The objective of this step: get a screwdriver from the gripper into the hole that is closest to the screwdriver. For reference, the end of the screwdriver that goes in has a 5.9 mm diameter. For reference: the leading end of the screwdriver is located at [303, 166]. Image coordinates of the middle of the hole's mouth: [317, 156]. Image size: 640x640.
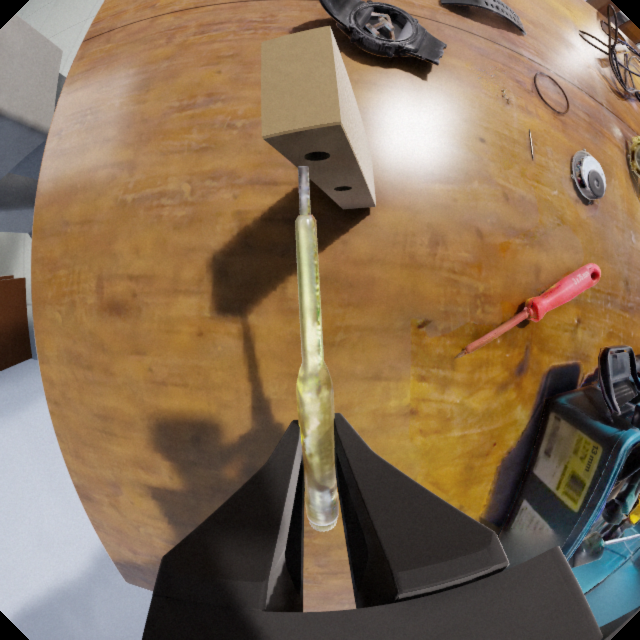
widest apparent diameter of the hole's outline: 26 px
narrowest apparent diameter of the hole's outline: 9 px
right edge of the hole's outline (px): [330, 155]

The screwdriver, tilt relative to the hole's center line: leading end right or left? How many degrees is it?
right, 1 degree

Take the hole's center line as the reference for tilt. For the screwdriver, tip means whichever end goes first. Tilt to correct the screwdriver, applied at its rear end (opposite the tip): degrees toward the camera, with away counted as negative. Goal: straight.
8°

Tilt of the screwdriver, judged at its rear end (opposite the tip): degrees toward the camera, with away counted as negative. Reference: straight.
-8°
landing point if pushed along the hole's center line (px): [302, 159]

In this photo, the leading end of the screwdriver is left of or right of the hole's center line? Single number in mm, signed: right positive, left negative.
-4.0

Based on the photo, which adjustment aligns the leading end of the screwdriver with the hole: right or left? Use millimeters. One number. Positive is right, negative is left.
4.0
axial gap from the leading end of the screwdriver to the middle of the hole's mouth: 2.2 mm
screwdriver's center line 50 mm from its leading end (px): [311, 338]

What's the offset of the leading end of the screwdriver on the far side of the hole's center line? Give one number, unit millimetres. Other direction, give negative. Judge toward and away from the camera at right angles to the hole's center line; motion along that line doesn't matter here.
1.5

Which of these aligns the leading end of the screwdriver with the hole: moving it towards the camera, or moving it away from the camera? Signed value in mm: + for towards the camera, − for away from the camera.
1.5
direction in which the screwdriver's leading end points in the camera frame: [-0.04, -0.95, -0.31]
